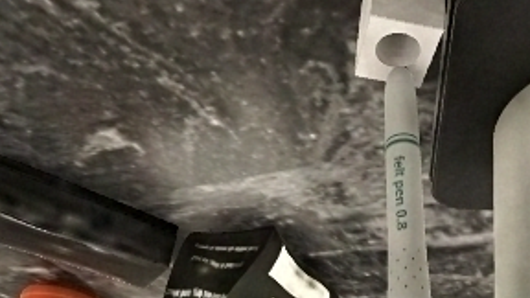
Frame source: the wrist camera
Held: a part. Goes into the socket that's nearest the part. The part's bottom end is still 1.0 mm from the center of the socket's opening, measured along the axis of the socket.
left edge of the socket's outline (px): (375, 49)
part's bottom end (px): (399, 71)
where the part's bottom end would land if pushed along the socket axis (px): (399, 69)
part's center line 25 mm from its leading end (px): (402, 131)
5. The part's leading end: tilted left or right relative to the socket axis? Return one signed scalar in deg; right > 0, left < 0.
-5
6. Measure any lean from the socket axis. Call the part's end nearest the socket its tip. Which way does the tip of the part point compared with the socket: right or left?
Left
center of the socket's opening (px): (397, 50)
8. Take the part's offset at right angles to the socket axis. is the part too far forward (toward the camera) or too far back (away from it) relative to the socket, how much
too far back, 8.3 mm
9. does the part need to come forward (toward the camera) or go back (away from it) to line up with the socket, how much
forward, 8.3 mm
